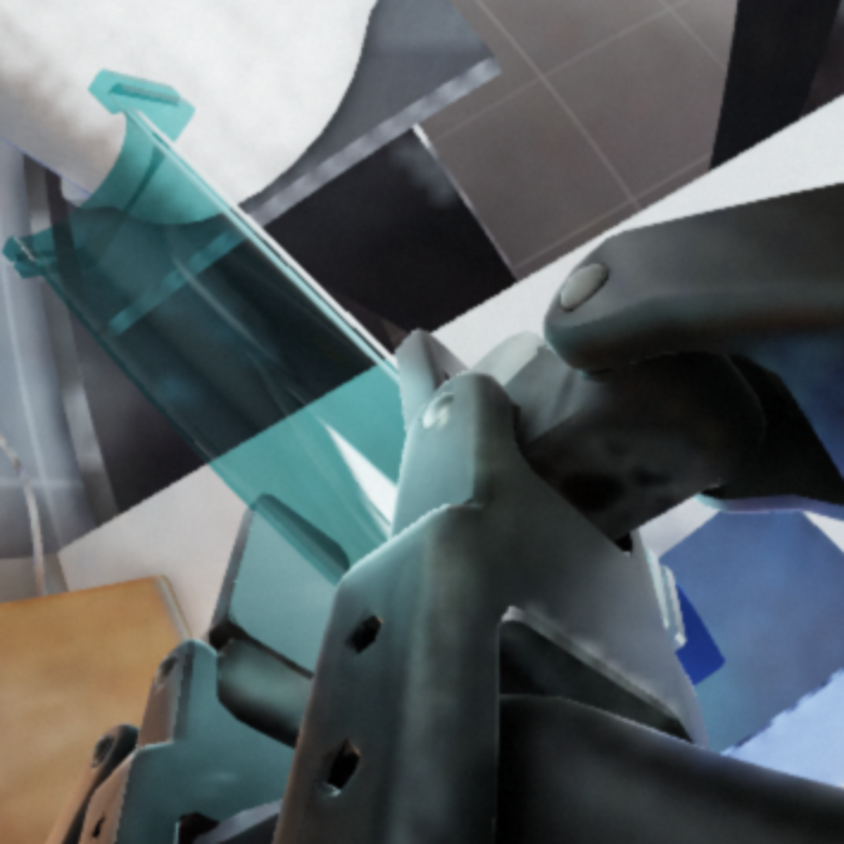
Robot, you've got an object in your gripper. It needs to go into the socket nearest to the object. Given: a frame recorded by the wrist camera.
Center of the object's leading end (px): [586, 666]
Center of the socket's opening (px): [600, 683]
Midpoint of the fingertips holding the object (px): [369, 454]
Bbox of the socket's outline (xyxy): [496, 576, 727, 789]
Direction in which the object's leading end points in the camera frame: [0.71, 0.70, -0.05]
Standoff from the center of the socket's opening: 8.8 mm
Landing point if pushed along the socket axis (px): [608, 687]
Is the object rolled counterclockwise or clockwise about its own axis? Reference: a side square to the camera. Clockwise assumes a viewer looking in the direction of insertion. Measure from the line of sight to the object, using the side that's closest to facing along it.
Clockwise
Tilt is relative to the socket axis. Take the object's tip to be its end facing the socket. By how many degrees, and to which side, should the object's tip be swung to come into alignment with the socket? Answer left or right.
2 degrees, left
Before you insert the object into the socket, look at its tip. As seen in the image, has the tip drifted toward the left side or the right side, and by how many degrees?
The right side, 2 degrees
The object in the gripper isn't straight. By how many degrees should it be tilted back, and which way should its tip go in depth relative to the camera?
15°, tip away from the camera
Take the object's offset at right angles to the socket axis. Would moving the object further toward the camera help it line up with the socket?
No
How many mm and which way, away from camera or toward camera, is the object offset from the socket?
2.5 mm toward the camera.
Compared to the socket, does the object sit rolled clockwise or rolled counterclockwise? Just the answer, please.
Clockwise
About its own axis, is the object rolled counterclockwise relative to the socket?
No
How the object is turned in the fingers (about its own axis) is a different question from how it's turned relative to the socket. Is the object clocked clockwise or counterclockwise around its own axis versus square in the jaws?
Clockwise
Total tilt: 15 degrees
